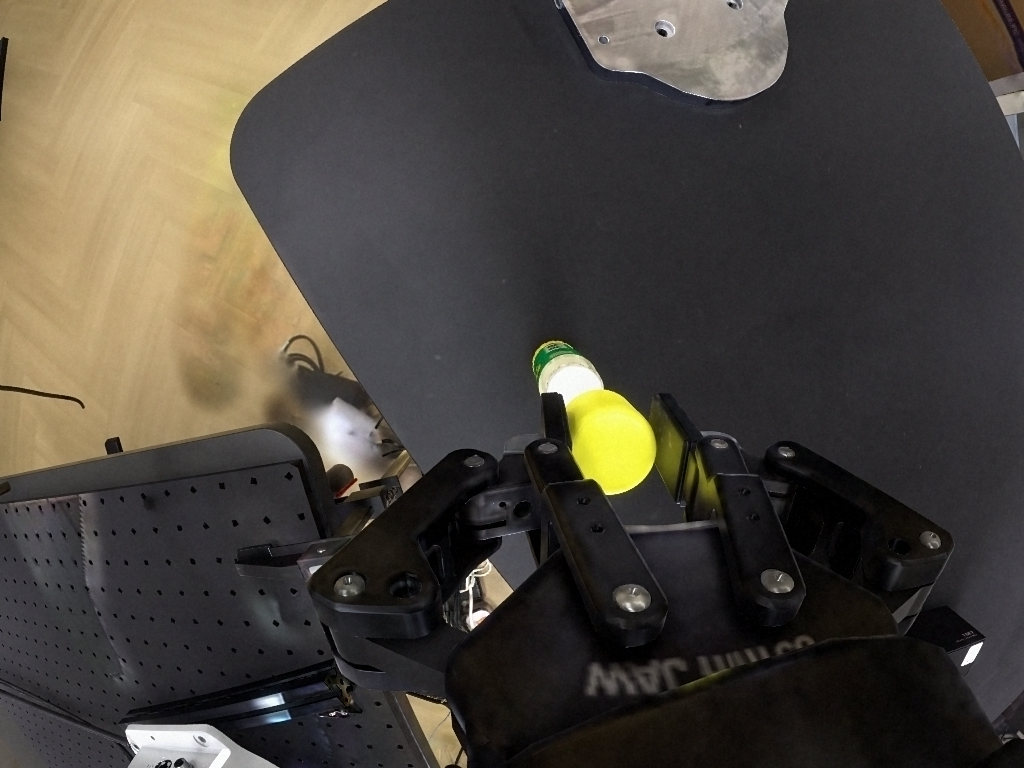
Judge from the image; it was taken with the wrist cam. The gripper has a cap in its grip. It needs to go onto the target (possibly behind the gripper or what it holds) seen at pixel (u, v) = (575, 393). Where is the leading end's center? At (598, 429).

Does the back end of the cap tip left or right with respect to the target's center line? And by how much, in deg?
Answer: 0°
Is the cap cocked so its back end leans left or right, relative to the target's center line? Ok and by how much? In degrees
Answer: 0°
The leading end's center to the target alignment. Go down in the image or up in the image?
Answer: up
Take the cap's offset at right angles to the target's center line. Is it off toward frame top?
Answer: No
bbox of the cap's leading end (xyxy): [557, 389, 637, 467]
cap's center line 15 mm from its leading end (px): (605, 440)
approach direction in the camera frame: [0.01, -0.16, 0.99]
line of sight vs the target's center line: 13°
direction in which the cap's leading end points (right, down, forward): [0.01, -0.17, 0.98]
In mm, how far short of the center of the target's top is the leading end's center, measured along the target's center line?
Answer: Can't tell exactly from nearly end-on: about 17 to 39 mm. A side view would settle it.
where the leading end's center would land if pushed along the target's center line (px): (586, 411)
